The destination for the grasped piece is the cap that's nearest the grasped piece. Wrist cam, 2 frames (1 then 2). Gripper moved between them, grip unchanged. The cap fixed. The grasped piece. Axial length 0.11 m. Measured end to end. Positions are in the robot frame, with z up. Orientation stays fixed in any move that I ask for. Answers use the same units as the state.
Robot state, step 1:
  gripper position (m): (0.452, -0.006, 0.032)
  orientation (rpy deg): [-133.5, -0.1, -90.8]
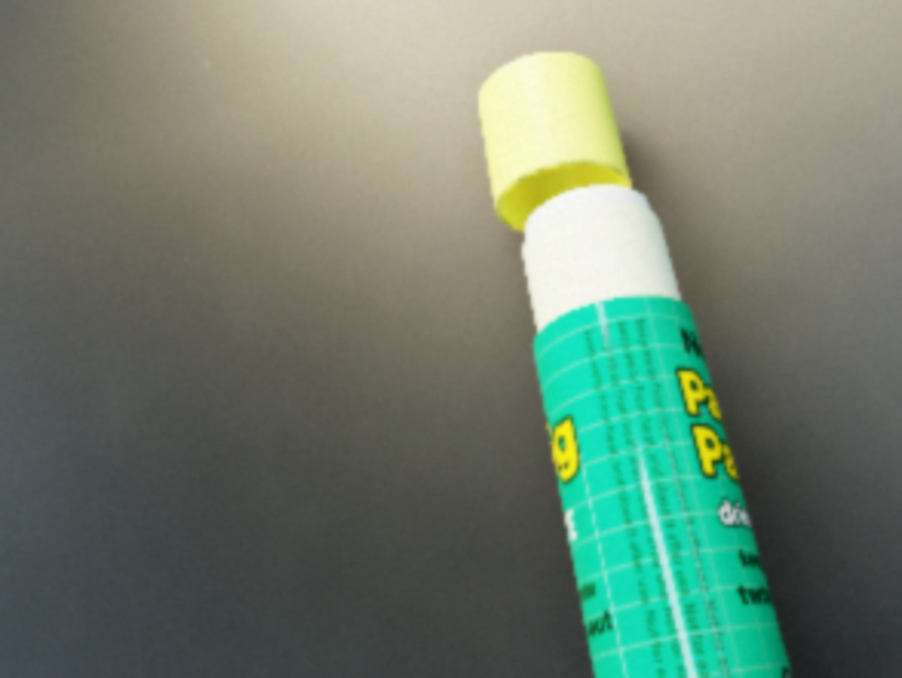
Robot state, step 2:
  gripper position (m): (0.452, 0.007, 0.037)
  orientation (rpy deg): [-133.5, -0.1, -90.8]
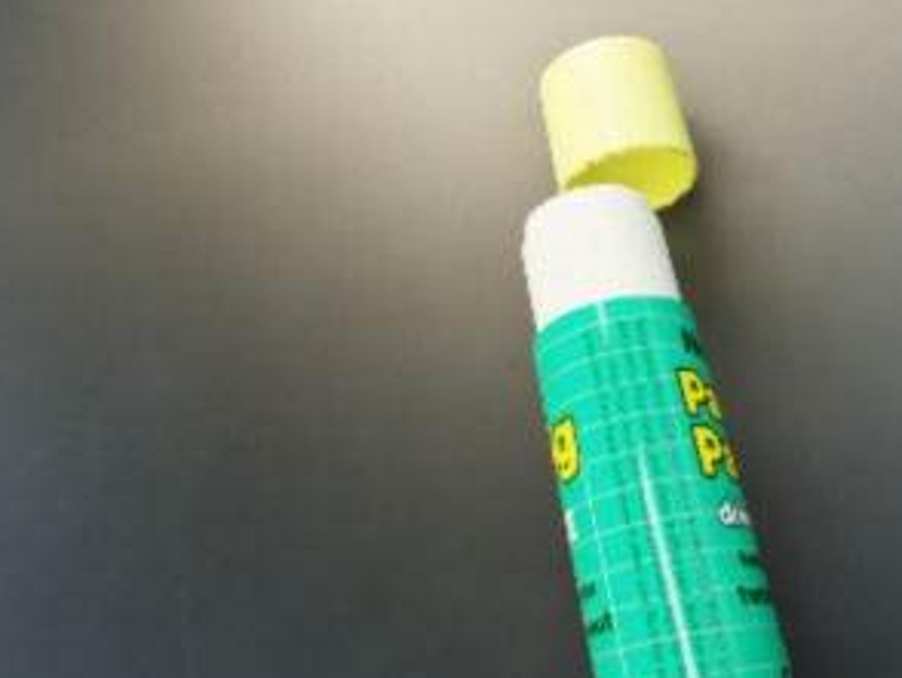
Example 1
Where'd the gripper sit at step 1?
(0.452, -0.006, 0.032)
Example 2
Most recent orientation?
[-133.5, -0.1, -90.8]
